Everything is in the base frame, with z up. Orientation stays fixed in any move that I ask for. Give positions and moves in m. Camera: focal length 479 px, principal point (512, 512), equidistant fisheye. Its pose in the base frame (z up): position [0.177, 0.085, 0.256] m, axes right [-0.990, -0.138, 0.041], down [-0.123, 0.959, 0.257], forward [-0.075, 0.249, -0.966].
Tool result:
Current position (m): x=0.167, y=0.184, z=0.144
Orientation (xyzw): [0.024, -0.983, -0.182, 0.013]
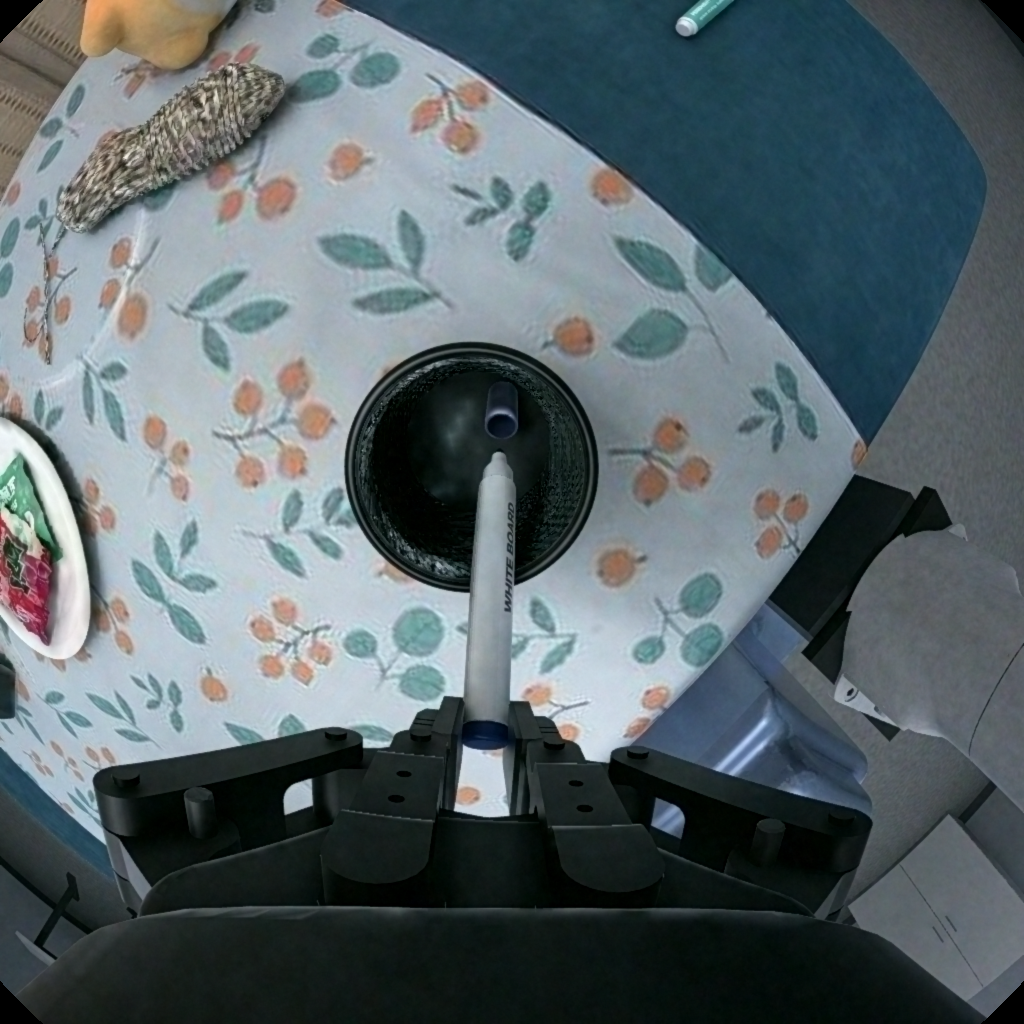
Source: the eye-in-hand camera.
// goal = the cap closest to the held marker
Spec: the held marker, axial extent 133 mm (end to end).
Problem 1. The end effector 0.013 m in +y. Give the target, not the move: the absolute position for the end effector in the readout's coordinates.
x=0.167, y=0.197, z=0.144
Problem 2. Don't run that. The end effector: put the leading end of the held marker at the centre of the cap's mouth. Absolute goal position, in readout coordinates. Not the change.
x=0.167, y=0.174, z=0.132
